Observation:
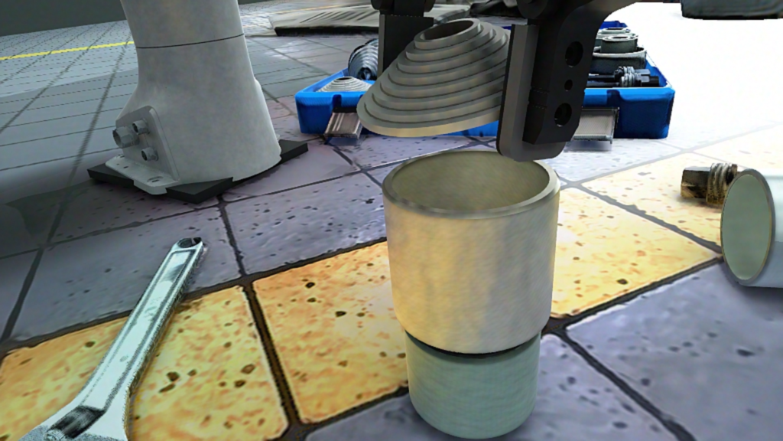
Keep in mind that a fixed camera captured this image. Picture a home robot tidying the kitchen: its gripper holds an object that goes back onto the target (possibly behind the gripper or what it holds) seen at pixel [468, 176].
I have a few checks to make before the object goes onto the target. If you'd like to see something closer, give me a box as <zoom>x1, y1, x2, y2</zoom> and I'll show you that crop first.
<zoom>310, 0, 670, 360</zoom>
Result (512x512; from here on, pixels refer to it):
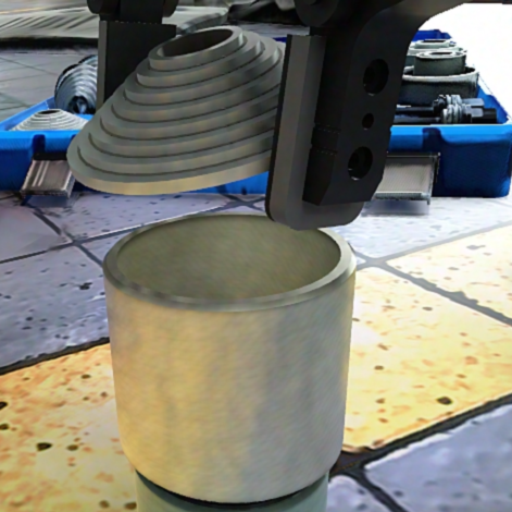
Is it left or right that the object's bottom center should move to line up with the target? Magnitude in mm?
3 mm right
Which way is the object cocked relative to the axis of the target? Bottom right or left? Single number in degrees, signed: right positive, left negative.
10.0
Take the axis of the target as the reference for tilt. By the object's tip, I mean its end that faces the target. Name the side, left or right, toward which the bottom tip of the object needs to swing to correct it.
left
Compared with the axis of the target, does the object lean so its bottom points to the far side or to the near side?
far side
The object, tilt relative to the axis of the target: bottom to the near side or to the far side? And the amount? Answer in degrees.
7.5° to the far side
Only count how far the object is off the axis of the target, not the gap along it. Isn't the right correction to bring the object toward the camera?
No
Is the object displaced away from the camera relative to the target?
No
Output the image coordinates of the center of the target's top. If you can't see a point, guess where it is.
(226, 251)
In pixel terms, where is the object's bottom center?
(211, 126)
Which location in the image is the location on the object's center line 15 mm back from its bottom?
(199, 67)
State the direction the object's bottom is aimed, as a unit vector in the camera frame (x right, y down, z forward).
[0.27, 0.81, 0.53]
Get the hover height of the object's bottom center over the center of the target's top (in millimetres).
35
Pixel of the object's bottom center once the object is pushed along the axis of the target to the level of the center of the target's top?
(214, 253)
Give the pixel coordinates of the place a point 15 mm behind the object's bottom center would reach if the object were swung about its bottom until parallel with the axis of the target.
(210, 64)
